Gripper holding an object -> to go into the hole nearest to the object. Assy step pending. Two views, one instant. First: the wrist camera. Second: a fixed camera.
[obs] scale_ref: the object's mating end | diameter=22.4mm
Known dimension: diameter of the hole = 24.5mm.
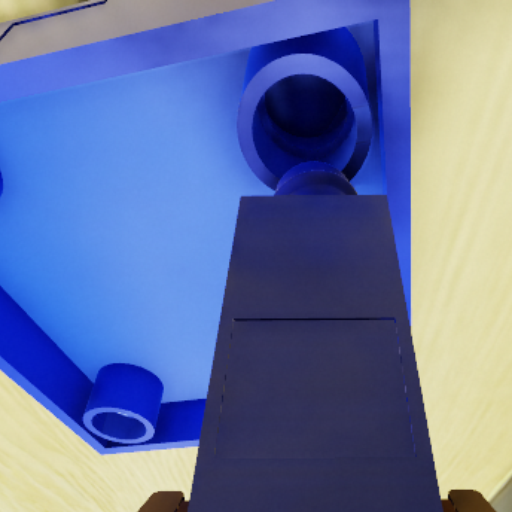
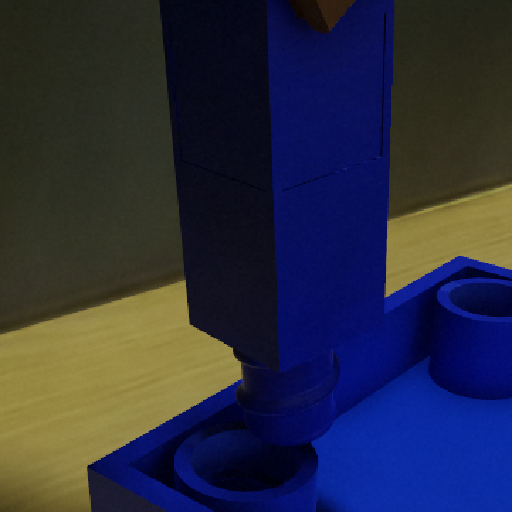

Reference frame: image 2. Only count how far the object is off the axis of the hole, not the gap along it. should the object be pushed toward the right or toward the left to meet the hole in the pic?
toward the left
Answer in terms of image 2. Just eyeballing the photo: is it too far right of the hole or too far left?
It's too far right.
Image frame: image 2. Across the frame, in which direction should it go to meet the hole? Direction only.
left
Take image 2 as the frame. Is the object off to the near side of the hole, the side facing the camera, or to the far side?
far
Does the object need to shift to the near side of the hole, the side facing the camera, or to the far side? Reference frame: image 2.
near
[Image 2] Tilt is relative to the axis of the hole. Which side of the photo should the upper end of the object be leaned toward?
The right.
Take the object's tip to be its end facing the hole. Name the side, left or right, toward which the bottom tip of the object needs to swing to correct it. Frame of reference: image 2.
left
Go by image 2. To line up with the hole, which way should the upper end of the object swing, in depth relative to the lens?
Away from the lens
